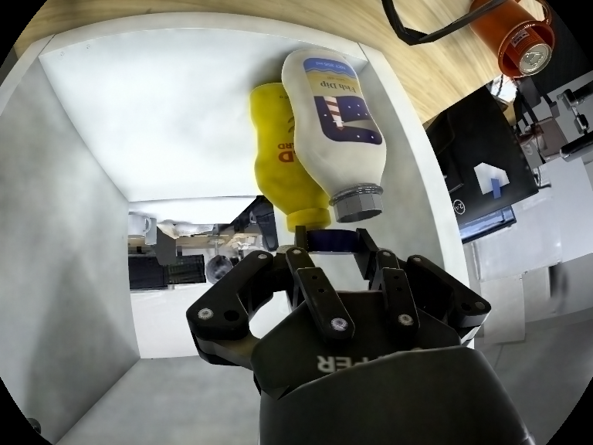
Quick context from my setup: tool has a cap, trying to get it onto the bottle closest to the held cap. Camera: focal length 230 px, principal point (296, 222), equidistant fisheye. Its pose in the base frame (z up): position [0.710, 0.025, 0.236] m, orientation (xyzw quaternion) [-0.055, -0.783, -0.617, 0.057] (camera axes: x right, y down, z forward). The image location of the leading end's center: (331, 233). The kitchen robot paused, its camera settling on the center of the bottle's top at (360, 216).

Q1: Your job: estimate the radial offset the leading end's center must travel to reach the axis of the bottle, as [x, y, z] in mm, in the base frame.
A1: [-20.8, -10.6, 0.0]

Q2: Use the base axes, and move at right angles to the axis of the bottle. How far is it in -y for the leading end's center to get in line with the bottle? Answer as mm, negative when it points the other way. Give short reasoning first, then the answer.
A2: Move right ≈ 22.7 mm, along [-0.97, -0.23, 0.00]
Move away from the camera ≈ -5.5 mm, along [-0.23, 0.97, 0.00]
y: 22.7 × -0.23 + -5.5 × 0.97 = -10.6 mm
Answer: 10.6

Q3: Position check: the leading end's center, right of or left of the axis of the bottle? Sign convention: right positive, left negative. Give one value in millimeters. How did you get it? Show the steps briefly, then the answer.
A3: Leading end at (331, 233), bottle at (360, 216)
Gap along the axis ≈ 6.6 mm
Pushed straight on, it lands at (329, 224)
Its miss has a component of 31.8 px left
Scale that way ≈ 1.4 px/mm
Offset = 31.8 / 1.4 = 22.7 mm
Answer: -22.7

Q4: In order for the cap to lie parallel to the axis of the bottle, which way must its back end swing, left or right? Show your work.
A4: Leading end at (331, 233)
10 mm back along its center line: (331, 247)
If it were straight, that would be at (333, 247)
The difference has a component of 2.8 px left
At about 1.4 px/mm, that's 2.8 / 1.4 = 2.0 mm
Its back end leans asin(2.0 / 10) = 12° that way, so its leading end points right
Answer: right

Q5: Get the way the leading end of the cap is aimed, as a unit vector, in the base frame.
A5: [-0.20, -0.04, -0.98]

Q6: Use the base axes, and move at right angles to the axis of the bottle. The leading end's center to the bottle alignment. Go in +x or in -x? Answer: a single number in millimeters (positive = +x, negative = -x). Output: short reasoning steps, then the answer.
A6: Move right ≈ 22.7 mm, along [-0.97, -0.23, 0.00]
Move away from the camera ≈ -5.5 mm, along [-0.23, 0.97, 0.00]
x: 22.7 × -0.97 + -5.5 × -0.23 = -20.8 mm
Answer: -20.8

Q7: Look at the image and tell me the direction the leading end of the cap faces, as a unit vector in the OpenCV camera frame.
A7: [0.04, -0.98, 0.19]

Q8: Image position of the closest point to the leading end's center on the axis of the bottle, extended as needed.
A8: (362, 225)
